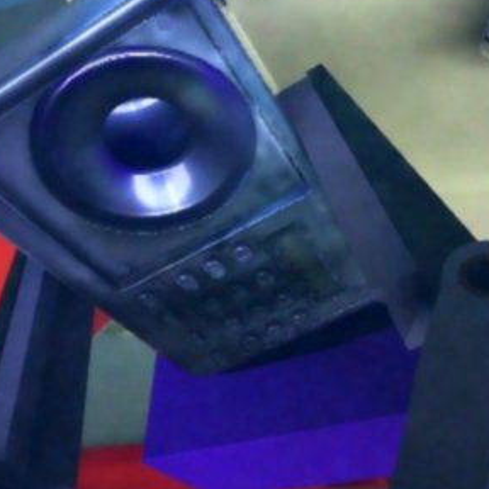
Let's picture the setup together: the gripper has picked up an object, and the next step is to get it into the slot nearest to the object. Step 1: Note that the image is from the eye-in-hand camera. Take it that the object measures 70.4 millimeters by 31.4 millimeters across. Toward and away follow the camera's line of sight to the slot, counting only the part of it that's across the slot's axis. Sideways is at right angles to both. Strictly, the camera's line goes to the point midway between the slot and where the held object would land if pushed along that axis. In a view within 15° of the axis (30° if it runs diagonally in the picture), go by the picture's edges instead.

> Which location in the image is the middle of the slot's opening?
[285, 313]
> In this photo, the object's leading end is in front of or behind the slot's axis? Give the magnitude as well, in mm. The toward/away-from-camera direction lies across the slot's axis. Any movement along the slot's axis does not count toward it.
In front, 8.4 mm
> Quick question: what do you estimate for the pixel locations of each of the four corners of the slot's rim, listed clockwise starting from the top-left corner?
[202, 298], [375, 244], [397, 333], [197, 381]
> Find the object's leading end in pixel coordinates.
[280, 306]
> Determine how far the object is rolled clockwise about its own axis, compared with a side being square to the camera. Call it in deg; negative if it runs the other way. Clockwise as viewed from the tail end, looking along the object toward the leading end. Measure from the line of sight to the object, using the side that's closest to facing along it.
+22
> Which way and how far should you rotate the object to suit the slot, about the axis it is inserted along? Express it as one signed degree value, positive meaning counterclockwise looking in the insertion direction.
-11°
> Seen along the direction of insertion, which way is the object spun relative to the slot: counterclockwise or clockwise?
It's spun counterclockwise.
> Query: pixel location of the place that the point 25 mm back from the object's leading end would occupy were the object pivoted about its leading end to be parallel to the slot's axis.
[242, 266]
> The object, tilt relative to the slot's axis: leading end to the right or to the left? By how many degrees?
Left, 1°
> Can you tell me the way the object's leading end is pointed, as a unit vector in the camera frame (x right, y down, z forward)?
[0.51, 0.65, 0.56]
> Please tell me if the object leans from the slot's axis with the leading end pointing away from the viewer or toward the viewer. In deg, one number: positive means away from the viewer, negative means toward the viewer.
0
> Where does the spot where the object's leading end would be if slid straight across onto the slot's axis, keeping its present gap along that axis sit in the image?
[266, 293]
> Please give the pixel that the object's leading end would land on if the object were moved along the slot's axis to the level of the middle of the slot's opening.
[300, 327]
